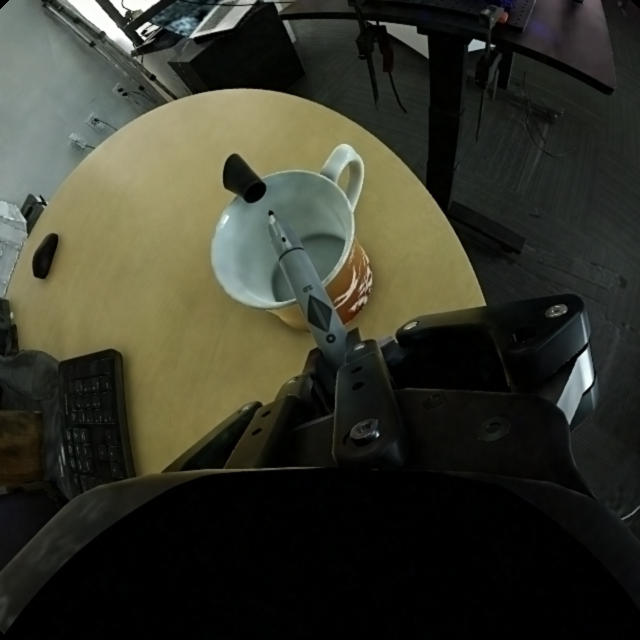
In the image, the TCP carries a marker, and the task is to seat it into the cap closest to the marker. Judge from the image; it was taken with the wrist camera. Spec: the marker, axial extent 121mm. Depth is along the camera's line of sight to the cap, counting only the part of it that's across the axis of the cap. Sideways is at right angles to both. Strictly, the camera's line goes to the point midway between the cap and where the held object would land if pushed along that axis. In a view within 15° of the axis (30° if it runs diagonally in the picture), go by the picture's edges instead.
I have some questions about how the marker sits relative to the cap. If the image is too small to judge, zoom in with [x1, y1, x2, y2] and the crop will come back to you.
[220, 160, 320, 260]
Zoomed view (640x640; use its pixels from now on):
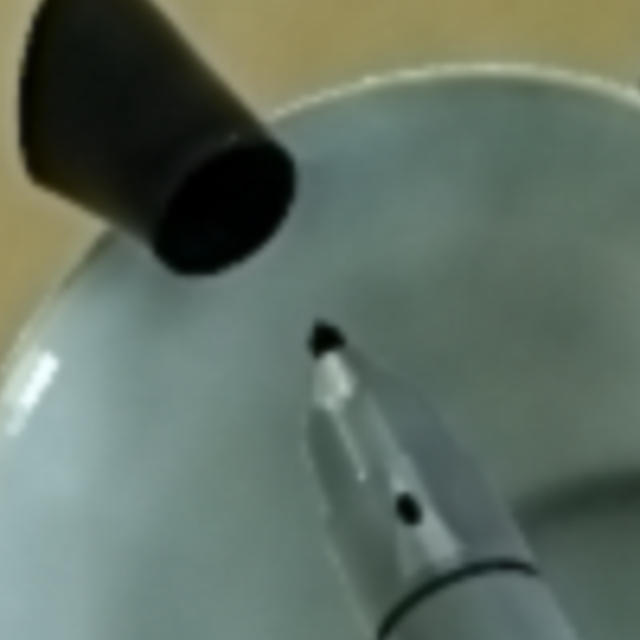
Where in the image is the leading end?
[314, 318]
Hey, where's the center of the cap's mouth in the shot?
[225, 208]
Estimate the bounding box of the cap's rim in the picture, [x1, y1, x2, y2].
[161, 147, 288, 268]
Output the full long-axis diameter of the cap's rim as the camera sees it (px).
146 px
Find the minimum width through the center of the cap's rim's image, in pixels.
96 px
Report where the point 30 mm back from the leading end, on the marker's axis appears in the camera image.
[432, 560]
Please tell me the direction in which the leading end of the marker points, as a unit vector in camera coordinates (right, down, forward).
[-0.41, -0.86, 0.31]
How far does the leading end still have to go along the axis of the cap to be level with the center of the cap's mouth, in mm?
16.3 mm
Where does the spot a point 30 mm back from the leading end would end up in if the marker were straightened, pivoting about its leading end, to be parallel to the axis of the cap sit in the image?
[495, 523]
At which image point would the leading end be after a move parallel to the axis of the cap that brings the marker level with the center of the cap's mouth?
[229, 223]
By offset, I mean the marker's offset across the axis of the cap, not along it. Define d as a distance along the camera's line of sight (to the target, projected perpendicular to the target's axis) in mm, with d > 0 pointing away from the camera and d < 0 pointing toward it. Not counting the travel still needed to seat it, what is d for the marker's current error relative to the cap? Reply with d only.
2.0
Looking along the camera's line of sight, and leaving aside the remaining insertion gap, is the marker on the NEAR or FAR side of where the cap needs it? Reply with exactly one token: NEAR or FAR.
FAR
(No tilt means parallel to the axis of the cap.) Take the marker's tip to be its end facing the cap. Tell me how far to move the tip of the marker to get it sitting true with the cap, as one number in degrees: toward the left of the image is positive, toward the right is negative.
11°
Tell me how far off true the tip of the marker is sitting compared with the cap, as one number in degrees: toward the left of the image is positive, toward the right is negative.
-11°
